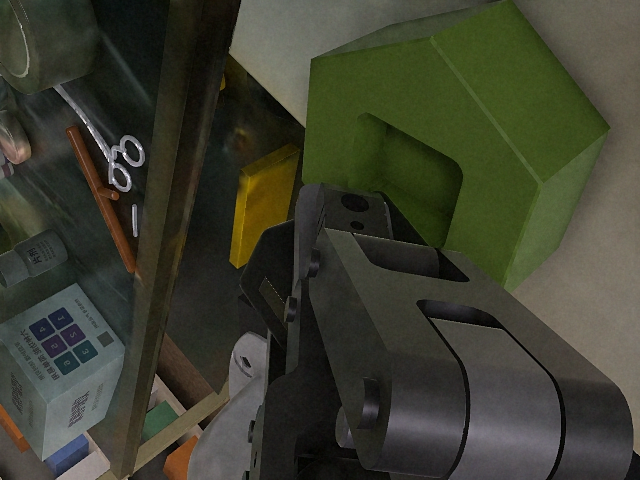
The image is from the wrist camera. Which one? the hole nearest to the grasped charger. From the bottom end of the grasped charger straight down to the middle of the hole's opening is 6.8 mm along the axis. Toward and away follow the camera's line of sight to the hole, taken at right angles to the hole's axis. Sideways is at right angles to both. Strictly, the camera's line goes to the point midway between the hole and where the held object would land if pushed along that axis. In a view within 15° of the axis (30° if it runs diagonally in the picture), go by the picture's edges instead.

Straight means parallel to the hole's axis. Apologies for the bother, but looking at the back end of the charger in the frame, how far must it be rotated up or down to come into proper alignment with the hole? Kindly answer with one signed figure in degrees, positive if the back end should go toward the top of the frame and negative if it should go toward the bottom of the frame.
-10°
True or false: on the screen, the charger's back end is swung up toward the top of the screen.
True
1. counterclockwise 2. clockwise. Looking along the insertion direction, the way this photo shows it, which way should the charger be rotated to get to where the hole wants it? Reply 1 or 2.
1
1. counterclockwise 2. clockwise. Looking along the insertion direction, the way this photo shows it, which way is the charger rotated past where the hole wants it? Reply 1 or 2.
2
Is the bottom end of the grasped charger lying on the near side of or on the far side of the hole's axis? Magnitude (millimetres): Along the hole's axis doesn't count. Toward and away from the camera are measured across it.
9 mm to the far side
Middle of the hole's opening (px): (400, 182)
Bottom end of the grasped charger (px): (396, 249)
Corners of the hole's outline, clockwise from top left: (358, 106), (466, 166), (441, 256), (346, 195)
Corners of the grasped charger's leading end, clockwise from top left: (384, 185), (449, 264), (409, 311), (350, 237)
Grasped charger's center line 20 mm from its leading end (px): (343, 273)
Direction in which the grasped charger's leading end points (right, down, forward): [0.74, -0.29, 0.61]
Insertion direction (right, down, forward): [0.68, -0.45, 0.57]
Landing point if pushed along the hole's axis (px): (412, 238)
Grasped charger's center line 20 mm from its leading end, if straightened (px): (347, 286)
